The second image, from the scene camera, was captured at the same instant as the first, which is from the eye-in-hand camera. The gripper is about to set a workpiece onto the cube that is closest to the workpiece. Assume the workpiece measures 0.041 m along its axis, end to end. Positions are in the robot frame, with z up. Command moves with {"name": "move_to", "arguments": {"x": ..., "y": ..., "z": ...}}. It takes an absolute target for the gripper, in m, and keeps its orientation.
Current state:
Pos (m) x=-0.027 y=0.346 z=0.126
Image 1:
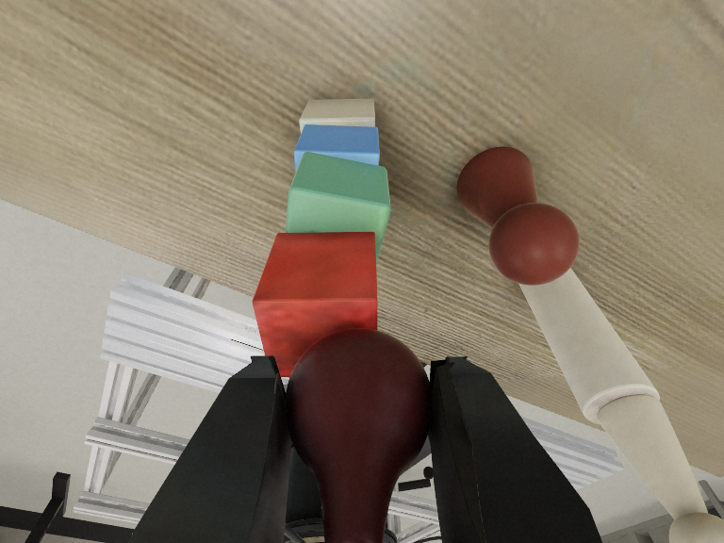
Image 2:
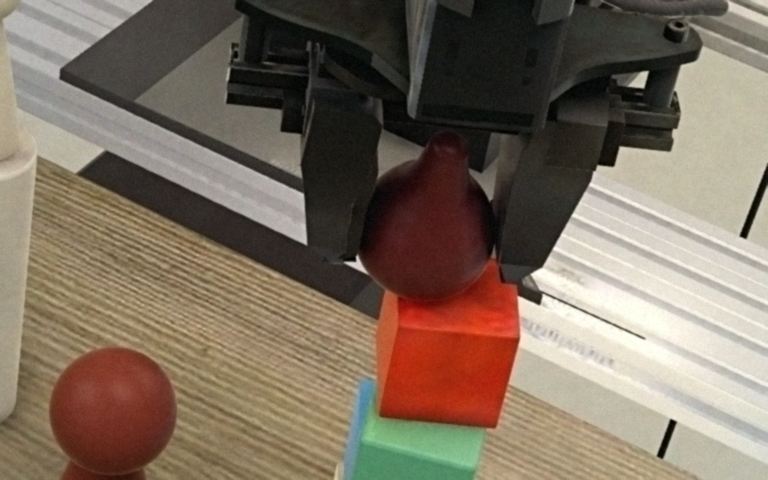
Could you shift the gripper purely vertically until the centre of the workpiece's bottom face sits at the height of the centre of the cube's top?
{"name": "move_to", "arguments": {"x": -0.027, "y": 0.346, "z": 0.121}}

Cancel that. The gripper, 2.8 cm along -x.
{"name": "move_to", "arguments": {"x": -0.055, "y": 0.346, "z": 0.126}}
